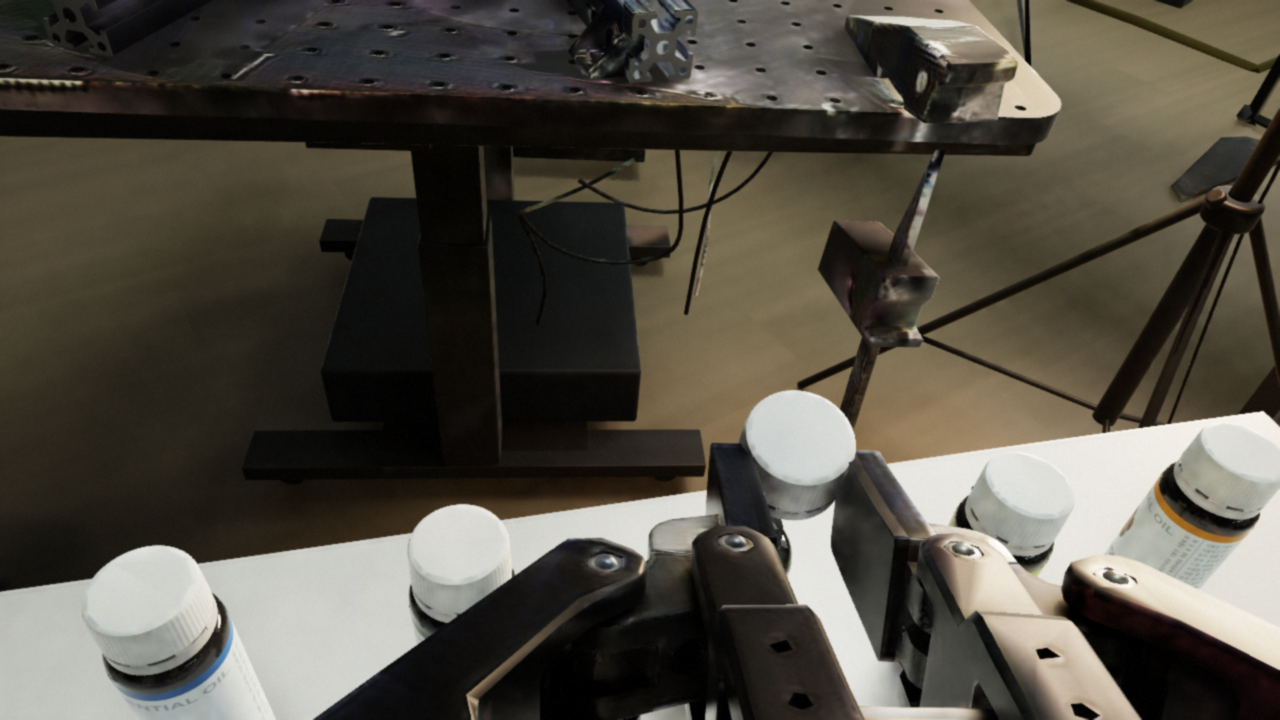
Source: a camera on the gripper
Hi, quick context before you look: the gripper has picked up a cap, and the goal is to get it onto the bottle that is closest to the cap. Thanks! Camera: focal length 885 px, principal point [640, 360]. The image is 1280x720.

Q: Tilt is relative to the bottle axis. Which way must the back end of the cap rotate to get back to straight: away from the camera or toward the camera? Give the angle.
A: Away from the camera, 12°

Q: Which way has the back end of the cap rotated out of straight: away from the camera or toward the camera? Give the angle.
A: Toward the camera, 12°

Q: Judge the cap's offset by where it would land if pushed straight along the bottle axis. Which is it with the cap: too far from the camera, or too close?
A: Too close to the camera, 9 mm.

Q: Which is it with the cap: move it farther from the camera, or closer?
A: Move it farther from the camera, 9 mm.

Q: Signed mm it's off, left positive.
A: -5 mm

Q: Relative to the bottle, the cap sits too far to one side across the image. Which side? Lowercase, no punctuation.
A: right

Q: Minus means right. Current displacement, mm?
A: -5 mm
